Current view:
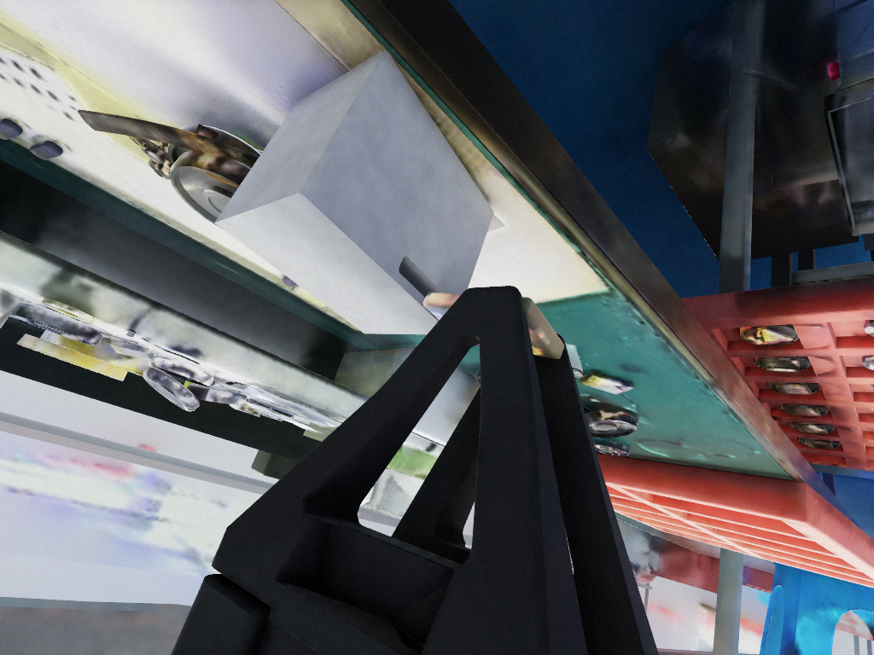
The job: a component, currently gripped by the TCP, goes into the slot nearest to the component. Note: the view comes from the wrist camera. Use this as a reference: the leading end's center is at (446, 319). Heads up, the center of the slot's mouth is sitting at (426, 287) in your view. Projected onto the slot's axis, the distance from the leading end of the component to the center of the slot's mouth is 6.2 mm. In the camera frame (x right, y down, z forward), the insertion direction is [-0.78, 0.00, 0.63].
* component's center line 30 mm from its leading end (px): (535, 329)
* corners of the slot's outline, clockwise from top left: (404, 254), (450, 301), (445, 316), (397, 270)
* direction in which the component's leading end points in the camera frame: [-0.74, -0.10, 0.67]
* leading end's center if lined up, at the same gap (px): (442, 286)
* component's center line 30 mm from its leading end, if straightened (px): (538, 318)

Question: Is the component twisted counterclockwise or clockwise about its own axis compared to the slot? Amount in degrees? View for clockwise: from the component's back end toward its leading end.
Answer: 0°

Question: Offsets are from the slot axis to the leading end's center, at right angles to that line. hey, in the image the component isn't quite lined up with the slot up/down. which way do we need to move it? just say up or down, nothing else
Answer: up

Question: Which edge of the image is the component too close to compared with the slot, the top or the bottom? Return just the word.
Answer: bottom

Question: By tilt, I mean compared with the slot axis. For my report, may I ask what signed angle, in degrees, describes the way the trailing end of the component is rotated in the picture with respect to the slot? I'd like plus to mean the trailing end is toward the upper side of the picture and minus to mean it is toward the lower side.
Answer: -5°

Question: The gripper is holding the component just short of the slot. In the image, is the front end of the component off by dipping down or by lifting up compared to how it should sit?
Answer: up

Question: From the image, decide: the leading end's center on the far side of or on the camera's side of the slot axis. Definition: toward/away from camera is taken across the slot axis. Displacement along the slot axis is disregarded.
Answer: far side

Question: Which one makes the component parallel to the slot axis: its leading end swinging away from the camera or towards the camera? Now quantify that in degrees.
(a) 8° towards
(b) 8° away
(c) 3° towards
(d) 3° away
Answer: c
